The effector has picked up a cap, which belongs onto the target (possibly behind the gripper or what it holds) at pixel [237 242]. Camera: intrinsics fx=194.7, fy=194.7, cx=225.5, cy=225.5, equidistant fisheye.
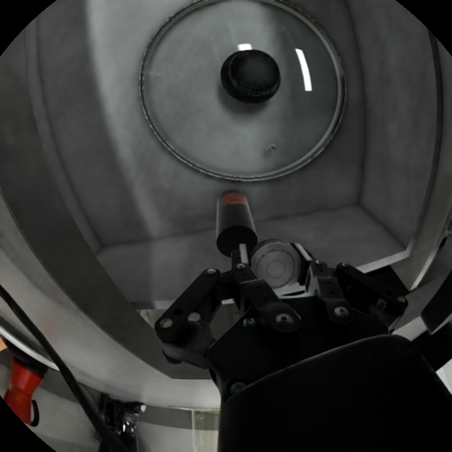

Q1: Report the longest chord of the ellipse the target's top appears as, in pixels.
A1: 42 px
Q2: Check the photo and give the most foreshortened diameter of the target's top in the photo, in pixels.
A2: 33 px
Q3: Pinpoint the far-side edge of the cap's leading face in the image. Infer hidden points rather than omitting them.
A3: (276, 284)
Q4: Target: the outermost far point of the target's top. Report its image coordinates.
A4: (241, 257)
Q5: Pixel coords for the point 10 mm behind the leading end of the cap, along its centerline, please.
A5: (275, 267)
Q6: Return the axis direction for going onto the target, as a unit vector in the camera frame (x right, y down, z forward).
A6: [-0.03, -0.55, 0.84]
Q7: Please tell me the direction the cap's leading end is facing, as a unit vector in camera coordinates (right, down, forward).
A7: [0.01, -0.17, 0.99]
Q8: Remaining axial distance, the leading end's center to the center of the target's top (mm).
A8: 39.9 mm
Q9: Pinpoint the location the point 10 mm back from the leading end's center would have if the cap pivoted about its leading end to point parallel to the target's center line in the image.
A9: (275, 272)
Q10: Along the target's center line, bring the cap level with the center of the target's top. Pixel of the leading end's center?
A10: (263, 234)
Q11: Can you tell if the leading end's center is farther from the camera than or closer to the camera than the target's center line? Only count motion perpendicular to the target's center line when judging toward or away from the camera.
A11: Closer
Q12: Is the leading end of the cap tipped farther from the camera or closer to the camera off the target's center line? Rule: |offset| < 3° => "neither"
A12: Farther
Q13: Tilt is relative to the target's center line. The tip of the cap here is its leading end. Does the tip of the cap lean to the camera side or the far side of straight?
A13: It leans to the far side, by 23°.
